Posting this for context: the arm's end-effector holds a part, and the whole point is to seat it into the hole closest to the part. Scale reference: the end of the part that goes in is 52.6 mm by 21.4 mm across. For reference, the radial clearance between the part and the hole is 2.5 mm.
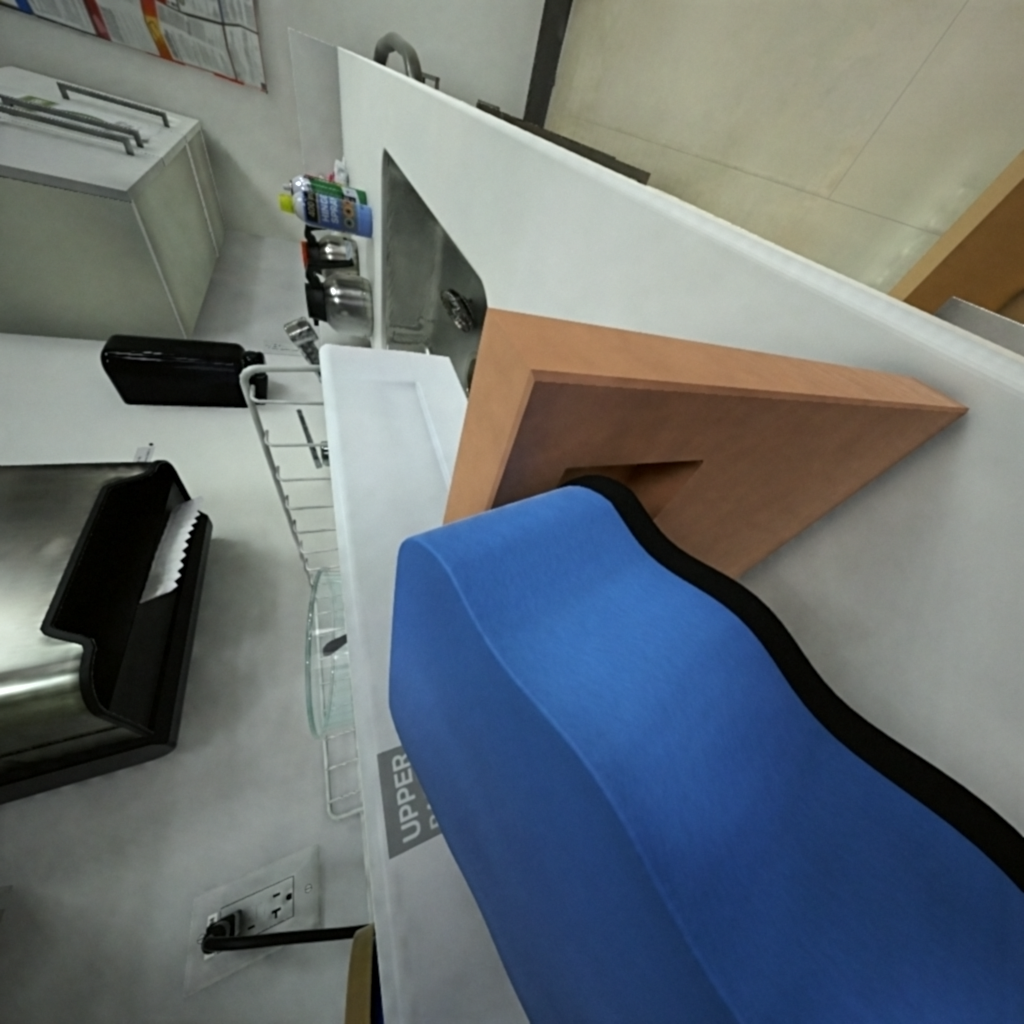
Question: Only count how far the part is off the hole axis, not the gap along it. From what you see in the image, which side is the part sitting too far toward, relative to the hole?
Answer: The left
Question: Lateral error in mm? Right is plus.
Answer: -19 mm
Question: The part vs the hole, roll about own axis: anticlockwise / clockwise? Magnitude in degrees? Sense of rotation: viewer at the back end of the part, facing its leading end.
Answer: 1 deg clockwise
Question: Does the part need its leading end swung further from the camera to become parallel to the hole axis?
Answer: Yes
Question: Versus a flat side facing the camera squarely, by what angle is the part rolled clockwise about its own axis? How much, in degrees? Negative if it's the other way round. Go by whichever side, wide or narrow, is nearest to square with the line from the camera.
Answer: +23
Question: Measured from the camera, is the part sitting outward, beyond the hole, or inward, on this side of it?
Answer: Inward
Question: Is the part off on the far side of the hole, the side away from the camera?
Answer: No
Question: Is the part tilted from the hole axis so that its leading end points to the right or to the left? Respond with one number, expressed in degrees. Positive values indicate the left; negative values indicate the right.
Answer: +16
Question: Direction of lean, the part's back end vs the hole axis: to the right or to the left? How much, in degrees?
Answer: 16 deg right
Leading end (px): (461, 610)
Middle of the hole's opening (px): (566, 571)
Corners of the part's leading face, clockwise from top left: (393, 525), (569, 469), (488, 644), (386, 707)
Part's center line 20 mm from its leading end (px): (551, 746)
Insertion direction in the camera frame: [-0.34, -0.75, 0.56]
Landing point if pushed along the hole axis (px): (449, 570)
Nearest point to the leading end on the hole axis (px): (582, 601)
